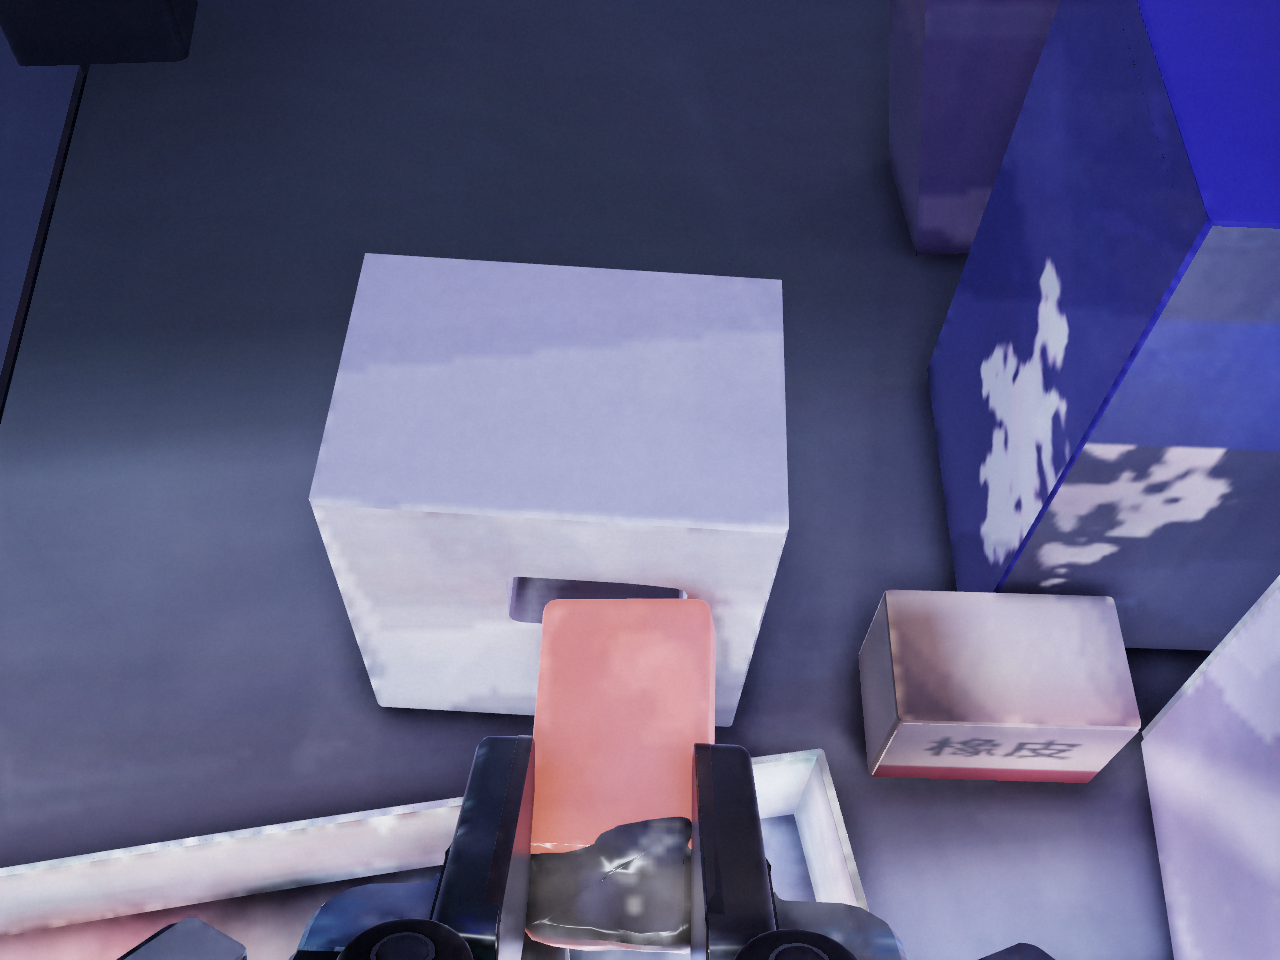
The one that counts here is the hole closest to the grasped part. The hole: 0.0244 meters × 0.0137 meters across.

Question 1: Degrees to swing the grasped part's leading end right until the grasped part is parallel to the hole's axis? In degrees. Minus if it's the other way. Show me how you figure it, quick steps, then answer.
Leading end at [631, 609]
30 mm back along its center line: [620, 835]
If it were straight, that would be at [619, 828]
The difference has a component of 1.4 px right
At about 8.09 px/mm, that's 1.4 / 8.09 = 0.2 mm
Its back end leans asin(0.2 / 30) = 0° that way
Answer: 0

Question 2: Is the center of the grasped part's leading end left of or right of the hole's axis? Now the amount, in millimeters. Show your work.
Leading end at [631, 609], hole at [596, 605]
Gap along the axis ≈ 1.0 mm
Pushed straight in, it lands at [631, 602]
Its miss has a component of 35.0 px right
Scale that way ≈ 7.31 px/mm
Offset = 35.0 / 7.31 = 4.8 mm
Answer: 4.8 mm right

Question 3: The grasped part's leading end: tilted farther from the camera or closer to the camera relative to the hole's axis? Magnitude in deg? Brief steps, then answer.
Leading end at [631, 609]
30 mm back along its center line: [620, 835]
If it were straight, that would be at [619, 828]
The difference has a component of 8.9 px farther from the camera
At about 2.5 px/mm, that's 8.9 / 2.5 = 3.6 mm
Its back end leans asin(3.6 / 30) = 7° that way, so its leading end points closer to the camera
Answer: 7° closer

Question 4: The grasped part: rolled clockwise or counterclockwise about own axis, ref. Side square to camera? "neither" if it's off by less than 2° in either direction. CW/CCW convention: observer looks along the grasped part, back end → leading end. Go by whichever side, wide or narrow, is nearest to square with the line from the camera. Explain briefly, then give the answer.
Across its leading end, its midline runs from [551, 610] to [712, 608]
Square to the camera, that would run from [549, 605] to [712, 613]
So it's rolled about 9° counterclockwise
Answer: counterclockwise

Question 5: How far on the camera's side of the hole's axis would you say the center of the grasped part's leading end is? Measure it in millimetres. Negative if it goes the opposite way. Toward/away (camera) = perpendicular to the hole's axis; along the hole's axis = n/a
1.3

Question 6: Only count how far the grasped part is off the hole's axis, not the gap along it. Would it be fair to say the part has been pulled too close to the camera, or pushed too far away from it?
pulled

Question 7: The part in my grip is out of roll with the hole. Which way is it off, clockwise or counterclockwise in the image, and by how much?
Counterclockwise, by 10°.

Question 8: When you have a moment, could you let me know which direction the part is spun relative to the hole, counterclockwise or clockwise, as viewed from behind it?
Counterclockwise
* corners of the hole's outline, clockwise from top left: [505, 575], [688, 586], [681, 632], [509, 622]
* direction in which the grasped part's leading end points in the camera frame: [0.04, -0.89, 0.45]
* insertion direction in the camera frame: [0.04, -0.83, 0.55]
